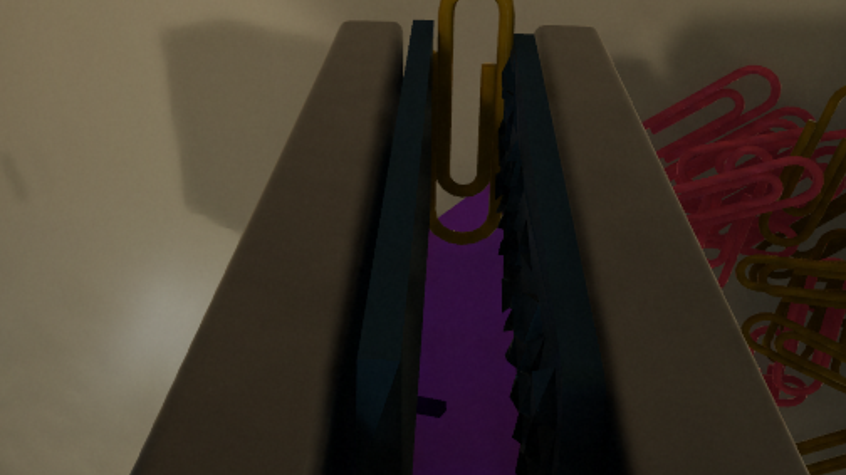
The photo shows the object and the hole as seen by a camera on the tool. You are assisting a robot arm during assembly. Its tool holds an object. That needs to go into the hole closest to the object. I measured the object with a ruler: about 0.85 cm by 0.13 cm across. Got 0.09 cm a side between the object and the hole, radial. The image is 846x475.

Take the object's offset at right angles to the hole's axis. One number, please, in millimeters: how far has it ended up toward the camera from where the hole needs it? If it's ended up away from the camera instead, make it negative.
+2.8 mm
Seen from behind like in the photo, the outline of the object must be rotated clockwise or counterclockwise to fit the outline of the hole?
clockwise
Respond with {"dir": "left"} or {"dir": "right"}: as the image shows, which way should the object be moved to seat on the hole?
{"dir": "left"}
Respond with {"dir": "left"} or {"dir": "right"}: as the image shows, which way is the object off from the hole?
{"dir": "right"}
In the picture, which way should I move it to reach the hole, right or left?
left
